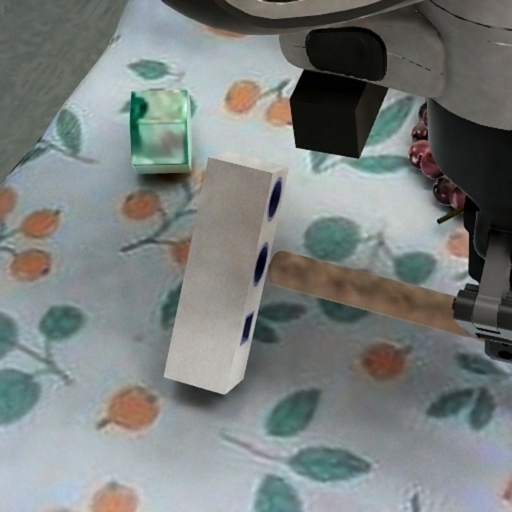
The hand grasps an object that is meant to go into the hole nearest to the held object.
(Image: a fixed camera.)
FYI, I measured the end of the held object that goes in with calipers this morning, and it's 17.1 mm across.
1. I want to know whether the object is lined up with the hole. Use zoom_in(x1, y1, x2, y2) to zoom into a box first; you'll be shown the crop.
zoom_in(230, 180, 420, 370)
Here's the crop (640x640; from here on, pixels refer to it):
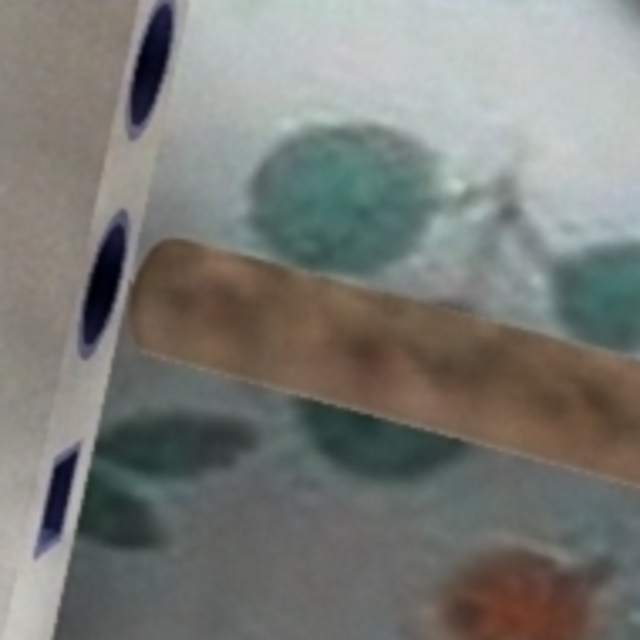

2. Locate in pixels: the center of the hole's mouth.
(104, 284)

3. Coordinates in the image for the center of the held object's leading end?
(134, 288)

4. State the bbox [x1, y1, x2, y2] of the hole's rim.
[82, 223, 125, 346]

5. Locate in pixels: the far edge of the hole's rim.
(117, 288)

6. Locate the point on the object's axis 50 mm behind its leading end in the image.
(473, 378)

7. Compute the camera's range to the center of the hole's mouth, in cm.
67.3 cm

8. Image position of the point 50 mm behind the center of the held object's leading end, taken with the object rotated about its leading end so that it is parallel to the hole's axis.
(473, 378)

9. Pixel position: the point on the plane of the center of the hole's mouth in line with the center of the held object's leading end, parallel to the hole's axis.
(101, 279)

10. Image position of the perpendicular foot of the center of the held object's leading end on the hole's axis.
(136, 293)

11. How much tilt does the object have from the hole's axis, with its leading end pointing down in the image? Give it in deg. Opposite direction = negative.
-0.1

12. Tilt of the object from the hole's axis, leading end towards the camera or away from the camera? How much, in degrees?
Away, 0.1°
